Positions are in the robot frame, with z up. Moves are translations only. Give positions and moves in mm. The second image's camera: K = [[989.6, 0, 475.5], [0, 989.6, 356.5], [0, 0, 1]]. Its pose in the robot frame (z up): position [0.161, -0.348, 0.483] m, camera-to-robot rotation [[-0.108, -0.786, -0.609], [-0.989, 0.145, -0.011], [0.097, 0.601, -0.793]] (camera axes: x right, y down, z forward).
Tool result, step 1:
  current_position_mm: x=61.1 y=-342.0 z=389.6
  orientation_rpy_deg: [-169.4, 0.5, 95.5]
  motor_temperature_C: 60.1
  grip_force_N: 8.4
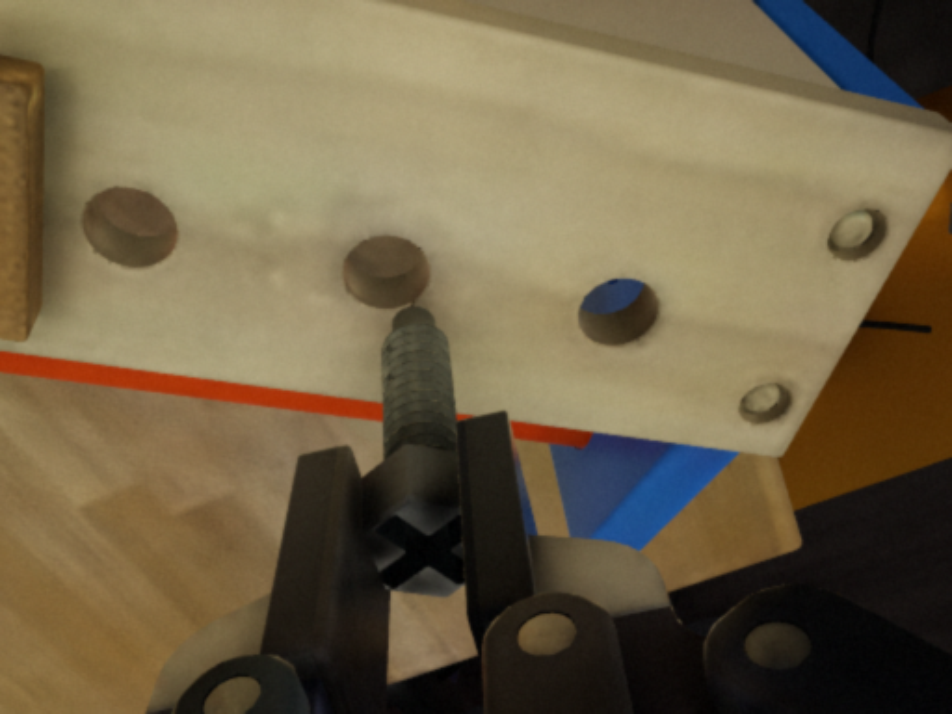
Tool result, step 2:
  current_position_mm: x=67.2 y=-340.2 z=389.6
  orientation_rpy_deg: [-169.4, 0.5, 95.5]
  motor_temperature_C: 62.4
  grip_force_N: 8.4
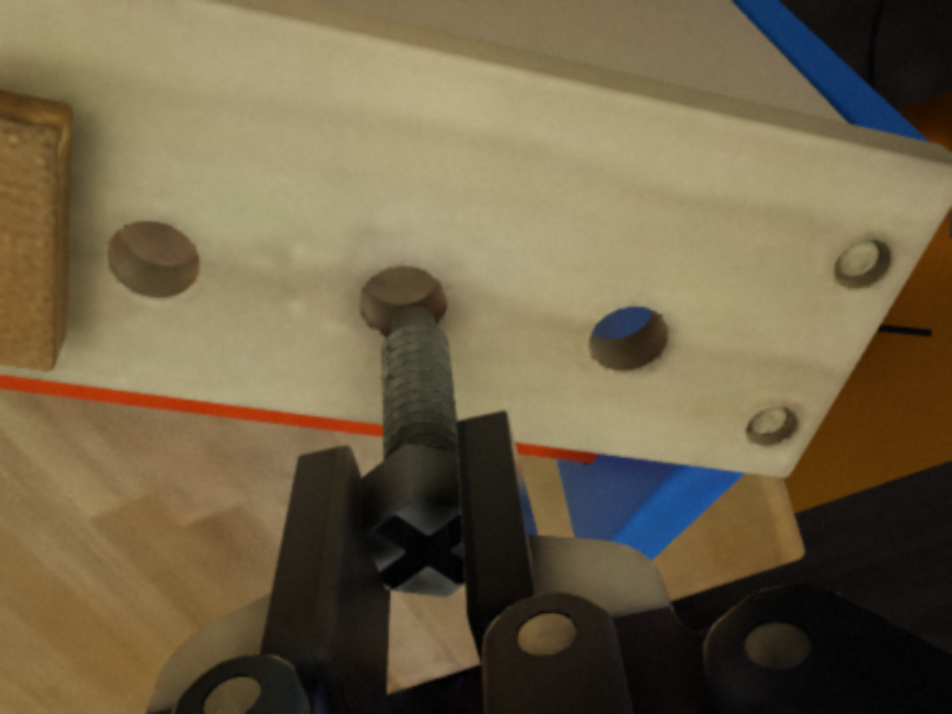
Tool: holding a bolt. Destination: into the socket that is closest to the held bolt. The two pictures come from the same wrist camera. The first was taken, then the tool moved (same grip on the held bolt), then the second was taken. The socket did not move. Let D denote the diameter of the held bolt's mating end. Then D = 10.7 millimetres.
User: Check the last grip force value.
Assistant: 8.4 N
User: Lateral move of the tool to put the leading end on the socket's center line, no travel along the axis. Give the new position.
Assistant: x=71.1 y=-339.0 z=389.6
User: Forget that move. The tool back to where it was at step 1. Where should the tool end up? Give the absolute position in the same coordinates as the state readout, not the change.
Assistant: x=61.1 y=-342.0 z=389.6
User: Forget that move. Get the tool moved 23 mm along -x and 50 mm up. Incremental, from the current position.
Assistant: x=-23.0 y=0.0 z=50.0
